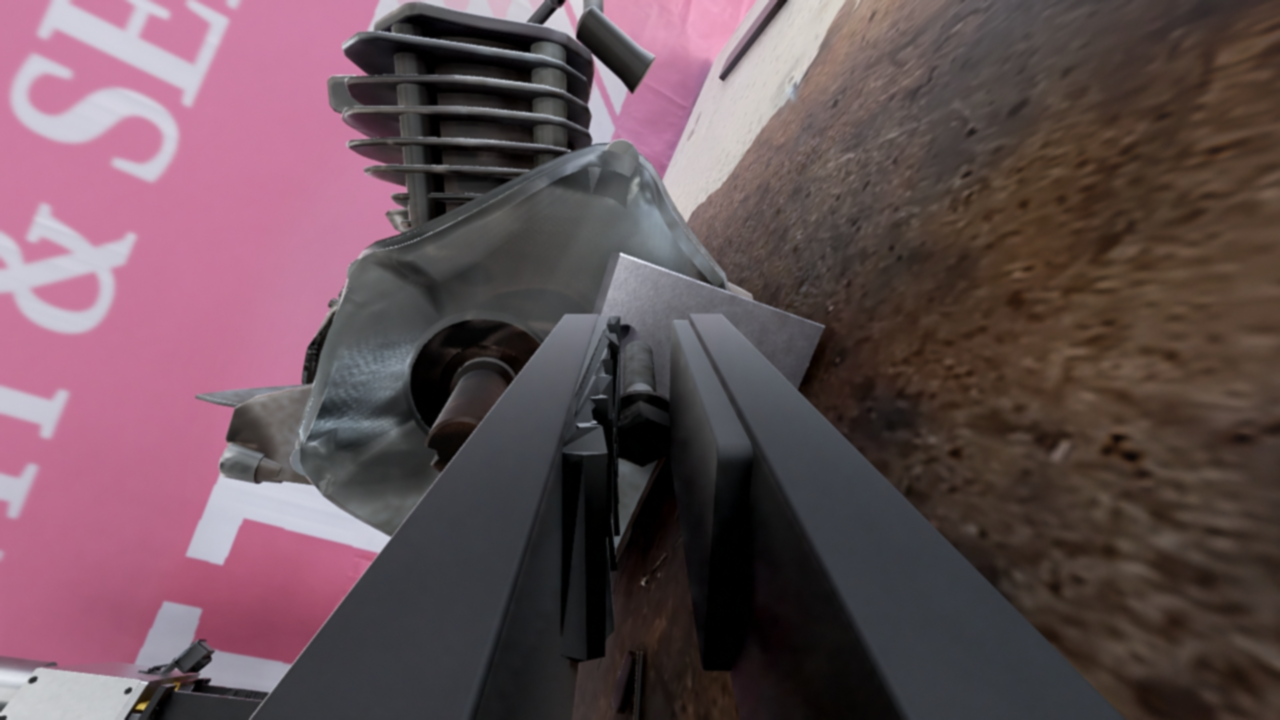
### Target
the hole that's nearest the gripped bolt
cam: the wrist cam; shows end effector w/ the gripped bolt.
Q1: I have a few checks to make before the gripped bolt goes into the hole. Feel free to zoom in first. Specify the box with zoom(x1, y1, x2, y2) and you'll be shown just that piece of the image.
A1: zoom(560, 290, 700, 430)
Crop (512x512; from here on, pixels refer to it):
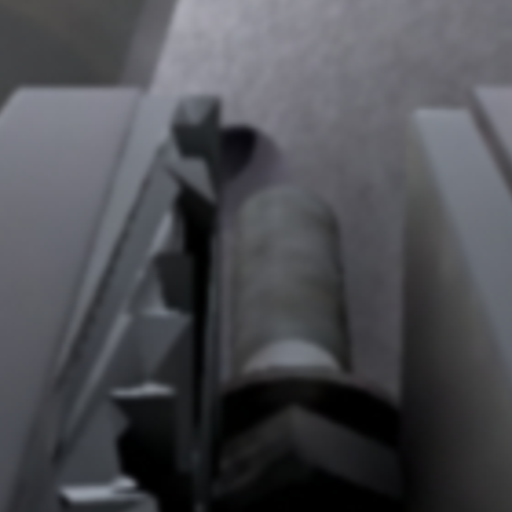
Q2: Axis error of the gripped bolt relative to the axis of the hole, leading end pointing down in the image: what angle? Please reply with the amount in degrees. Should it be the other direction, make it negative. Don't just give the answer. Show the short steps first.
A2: Leading end at (285, 233)
30 mm back along its center line: (295, 480)
If it were straight, that would be at (377, 362)
The difference has a component of 121.5 px down in the image
At about 16.9 px/mm, that's 121.5 / 16.9 = 7.2 mm
Its back end leans asin(7.2 / 30) = 14° that way, so its leading end points up in the image
Answer: -14
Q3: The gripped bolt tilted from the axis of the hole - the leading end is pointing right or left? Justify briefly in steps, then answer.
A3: Leading end at (285, 233)
30 mm back along its center line: (295, 480)
If it were straight, that would be at (377, 362)
The difference has a component of 76.7 px left
At about 17.66 px/mm, that's 76.7 / 17.66 = 4.3 mm
Its back end leans asin(4.3 / 30) = 8° that way, so its leading end points right
Answer: right
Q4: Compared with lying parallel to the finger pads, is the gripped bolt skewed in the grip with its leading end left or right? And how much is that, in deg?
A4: 0 deg
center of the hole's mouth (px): (234, 179)
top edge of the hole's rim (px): (234, 124)
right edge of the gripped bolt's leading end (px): (338, 234)
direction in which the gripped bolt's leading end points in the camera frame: [-0.02, -0.48, 0.88]
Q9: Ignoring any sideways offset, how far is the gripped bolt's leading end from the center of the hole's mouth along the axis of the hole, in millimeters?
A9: Can't tell exactly when looking along the axis: roughly 17 to 32 mm. A side view would help.
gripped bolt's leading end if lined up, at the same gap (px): (274, 237)
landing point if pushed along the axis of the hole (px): (244, 175)
